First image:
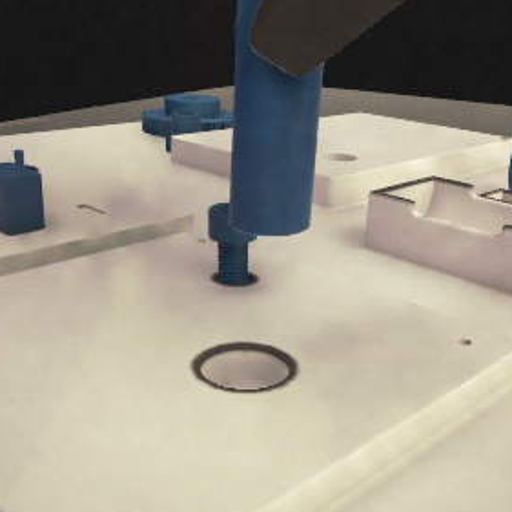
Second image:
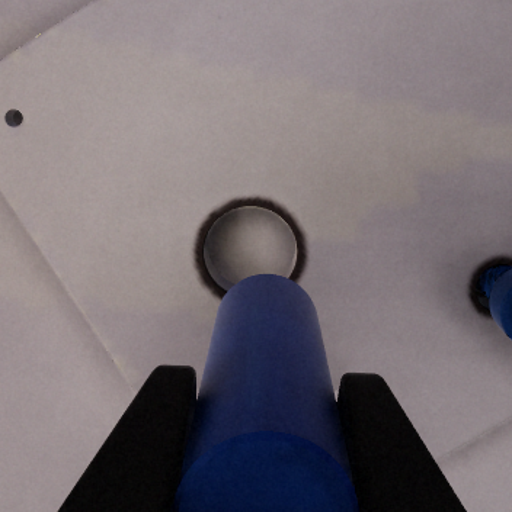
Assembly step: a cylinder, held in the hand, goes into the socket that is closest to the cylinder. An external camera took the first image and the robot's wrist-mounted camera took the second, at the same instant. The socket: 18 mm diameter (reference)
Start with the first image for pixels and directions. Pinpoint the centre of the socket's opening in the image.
x=245, y=366
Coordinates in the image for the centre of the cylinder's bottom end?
x=269, y=227
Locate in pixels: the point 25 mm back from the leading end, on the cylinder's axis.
x=277, y=94
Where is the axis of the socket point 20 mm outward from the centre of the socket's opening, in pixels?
x=247, y=273
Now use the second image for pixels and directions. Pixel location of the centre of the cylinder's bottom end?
x=267, y=323
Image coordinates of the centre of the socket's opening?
x=250, y=252
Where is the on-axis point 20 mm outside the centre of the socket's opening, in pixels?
x=247, y=279
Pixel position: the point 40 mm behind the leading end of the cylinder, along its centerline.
x=268, y=465
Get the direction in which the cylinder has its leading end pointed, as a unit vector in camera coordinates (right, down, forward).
[-0.03, -0.11, 0.99]
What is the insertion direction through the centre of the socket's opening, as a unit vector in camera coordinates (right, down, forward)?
[-0.03, -0.09, 1.00]
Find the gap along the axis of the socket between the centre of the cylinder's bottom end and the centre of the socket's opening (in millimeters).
28 mm
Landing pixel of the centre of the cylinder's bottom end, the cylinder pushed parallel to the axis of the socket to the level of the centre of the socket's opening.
x=267, y=277
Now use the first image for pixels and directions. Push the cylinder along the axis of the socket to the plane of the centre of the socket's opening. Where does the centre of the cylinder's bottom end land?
x=264, y=356
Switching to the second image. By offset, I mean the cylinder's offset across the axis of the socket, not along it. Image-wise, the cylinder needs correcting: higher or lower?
Higher
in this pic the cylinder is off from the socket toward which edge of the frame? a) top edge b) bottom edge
b
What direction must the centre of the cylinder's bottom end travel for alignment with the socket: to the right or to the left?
Left
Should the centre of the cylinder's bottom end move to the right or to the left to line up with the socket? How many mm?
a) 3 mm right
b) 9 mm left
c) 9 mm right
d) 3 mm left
d
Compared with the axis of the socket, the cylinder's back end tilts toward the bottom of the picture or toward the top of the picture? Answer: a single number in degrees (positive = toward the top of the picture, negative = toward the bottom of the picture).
-1
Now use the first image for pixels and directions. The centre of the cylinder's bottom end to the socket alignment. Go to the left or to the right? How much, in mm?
Left, 4 mm
